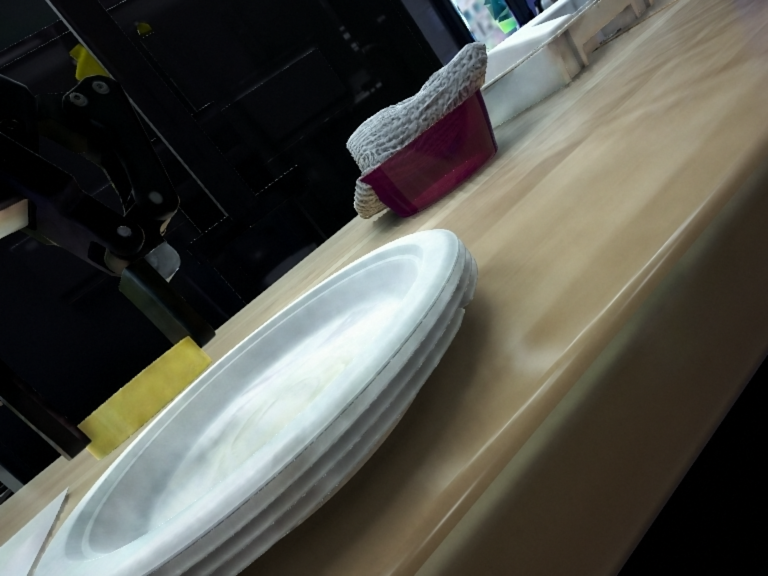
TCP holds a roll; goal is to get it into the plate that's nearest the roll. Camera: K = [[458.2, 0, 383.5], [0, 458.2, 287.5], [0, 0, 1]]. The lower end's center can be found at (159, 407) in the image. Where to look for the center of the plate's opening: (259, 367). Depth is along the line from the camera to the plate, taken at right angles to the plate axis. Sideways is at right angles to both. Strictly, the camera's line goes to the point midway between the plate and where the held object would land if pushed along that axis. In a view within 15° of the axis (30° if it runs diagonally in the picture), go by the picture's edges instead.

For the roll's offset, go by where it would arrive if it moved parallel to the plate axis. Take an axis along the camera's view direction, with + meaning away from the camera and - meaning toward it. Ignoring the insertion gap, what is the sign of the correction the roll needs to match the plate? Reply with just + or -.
-

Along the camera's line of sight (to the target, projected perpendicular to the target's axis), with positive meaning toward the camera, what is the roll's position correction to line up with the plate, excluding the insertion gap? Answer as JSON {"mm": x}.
{"mm": 25}

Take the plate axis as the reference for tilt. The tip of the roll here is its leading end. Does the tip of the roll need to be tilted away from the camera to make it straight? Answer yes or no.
yes

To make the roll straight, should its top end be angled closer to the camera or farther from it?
It should be angled closer to the camera.

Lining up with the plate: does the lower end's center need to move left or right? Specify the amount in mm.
right, 31 mm

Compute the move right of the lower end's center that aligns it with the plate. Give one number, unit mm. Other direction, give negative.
+31

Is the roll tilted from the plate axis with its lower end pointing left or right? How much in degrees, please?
right, 0.8 deg

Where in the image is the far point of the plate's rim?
(229, 356)

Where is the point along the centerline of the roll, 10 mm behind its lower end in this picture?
(139, 386)

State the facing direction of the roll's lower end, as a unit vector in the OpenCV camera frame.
[0.64, 0.75, 0.16]

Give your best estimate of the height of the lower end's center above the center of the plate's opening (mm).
8 mm

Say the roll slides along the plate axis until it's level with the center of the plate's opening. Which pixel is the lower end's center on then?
(176, 423)
